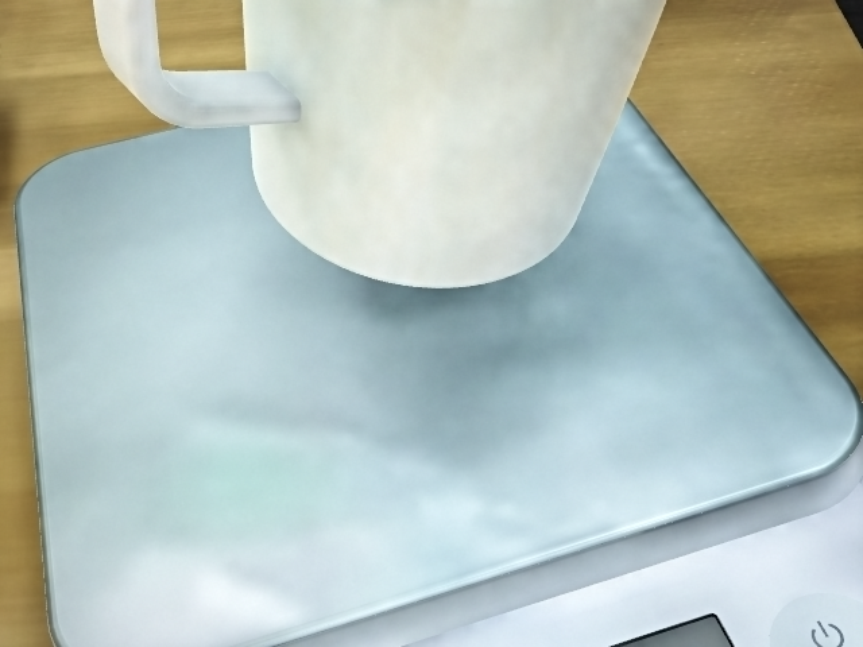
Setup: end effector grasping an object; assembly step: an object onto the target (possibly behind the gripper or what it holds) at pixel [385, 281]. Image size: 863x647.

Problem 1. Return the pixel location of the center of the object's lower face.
(418, 173)

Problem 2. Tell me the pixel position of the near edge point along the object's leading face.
(431, 292)

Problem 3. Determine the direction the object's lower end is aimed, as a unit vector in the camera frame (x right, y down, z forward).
[-0.14, 0.66, 0.74]

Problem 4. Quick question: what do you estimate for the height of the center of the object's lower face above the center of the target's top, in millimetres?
26

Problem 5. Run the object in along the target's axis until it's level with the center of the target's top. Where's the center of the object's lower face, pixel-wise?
(427, 271)

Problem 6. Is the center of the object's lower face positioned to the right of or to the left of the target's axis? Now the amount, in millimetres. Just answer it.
9 mm right

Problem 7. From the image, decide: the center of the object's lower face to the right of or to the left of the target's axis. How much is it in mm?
9 mm right

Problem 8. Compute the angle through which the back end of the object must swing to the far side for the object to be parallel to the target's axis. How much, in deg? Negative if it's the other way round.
3

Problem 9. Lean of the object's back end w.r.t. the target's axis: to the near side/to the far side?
Near side

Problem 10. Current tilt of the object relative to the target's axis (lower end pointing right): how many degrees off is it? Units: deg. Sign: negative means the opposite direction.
-11

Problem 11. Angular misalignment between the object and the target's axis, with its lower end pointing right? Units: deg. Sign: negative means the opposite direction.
-11
